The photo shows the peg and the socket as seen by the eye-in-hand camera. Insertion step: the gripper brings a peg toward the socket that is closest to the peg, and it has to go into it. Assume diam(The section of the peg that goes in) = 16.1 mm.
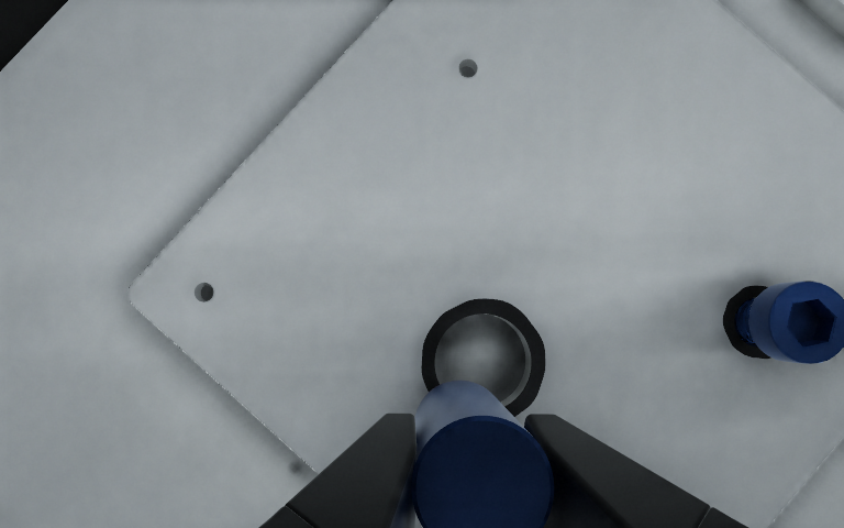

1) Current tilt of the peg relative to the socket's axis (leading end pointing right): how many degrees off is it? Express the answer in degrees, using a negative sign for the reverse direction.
0.7
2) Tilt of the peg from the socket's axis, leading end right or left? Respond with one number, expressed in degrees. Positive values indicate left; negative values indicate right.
-0.7
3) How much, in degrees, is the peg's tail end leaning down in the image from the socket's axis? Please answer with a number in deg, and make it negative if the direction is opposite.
-0.4
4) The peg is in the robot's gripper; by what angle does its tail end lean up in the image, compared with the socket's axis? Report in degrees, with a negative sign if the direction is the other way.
0.4
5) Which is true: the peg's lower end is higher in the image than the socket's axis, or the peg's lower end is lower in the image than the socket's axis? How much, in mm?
Lower, 11 mm
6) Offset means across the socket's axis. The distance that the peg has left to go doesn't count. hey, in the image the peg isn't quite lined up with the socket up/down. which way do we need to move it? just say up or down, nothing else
up
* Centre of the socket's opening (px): (483, 362)
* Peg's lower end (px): (459, 426)
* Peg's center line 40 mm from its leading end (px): (476, 469)
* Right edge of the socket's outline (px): (532, 362)
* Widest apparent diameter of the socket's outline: 99 px
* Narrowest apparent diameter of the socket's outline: 97 px
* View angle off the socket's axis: 6.3°
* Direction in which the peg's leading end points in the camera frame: [0.00, 0.07, 1.00]
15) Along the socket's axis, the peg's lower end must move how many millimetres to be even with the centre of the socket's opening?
Hard to tell from nearly end-on: roughly 0 to 13 mm. A side view would settle it.
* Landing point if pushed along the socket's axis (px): (459, 426)
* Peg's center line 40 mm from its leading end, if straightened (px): (480, 471)
